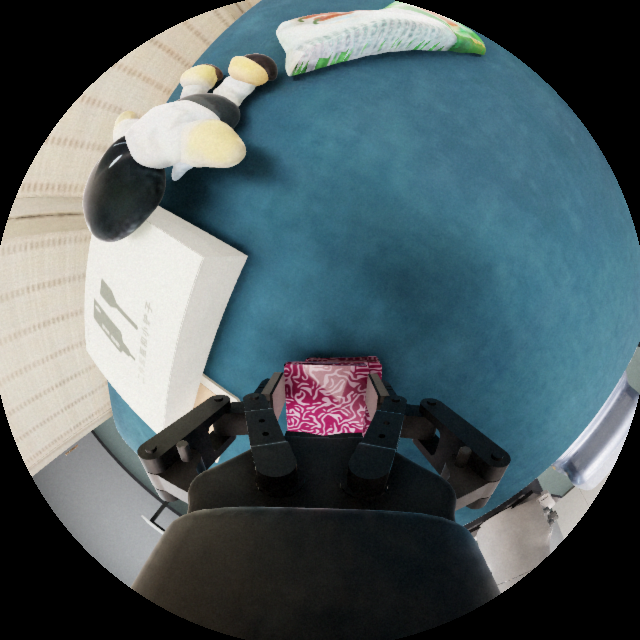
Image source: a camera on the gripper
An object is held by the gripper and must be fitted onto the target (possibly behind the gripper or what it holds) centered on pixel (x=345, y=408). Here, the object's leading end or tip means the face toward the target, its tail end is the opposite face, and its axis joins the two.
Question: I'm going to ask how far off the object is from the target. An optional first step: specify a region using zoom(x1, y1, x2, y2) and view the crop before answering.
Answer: zoom(210, 290, 420, 500)
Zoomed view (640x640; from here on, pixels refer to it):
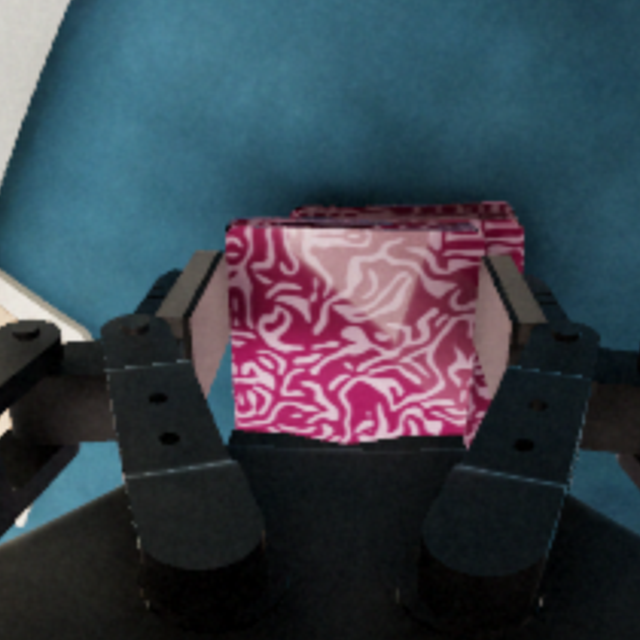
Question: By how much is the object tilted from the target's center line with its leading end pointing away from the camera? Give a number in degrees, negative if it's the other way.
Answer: 7
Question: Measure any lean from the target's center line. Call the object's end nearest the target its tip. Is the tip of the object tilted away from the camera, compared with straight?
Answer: Yes
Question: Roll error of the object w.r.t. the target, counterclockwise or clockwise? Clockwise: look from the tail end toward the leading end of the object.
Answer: clockwise
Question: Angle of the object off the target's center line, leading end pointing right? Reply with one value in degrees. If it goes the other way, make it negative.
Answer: -9
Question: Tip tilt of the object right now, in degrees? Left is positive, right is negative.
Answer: +9°
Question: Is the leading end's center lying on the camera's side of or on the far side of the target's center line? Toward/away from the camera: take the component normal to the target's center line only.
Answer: camera's side
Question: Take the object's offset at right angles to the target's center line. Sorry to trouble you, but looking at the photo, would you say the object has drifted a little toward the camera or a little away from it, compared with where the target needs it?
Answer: toward
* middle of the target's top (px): (411, 361)
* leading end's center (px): (348, 380)
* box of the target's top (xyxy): [290, 216, 526, 471]
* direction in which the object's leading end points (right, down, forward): [0.04, -0.20, 0.98]
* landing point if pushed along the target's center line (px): (361, 336)
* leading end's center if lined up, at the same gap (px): (402, 406)
